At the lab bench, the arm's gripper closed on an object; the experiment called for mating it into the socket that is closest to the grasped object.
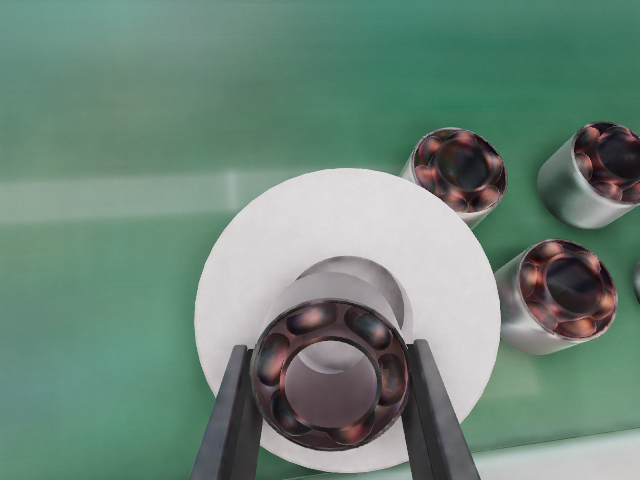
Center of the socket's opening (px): [346, 321]
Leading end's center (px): [330, 337]
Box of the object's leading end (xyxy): [263, 271, 398, 400]
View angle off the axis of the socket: 10°
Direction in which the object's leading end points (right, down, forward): [0.02, -0.16, 0.99]
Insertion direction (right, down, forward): [0.02, -0.02, 1.00]
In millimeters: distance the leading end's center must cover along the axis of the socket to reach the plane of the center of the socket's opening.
Hard to tell when looking along the axis: probably 2 to 22 mm. A side view would settle it.
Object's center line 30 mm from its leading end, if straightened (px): [330, 359]
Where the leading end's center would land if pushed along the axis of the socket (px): [330, 333]
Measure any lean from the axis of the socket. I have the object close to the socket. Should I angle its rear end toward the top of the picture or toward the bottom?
Top
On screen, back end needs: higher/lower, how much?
Higher, 8°
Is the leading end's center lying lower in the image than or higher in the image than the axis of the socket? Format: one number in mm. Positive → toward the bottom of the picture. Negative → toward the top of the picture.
4.1
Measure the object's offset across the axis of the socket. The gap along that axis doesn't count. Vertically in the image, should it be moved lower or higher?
Higher
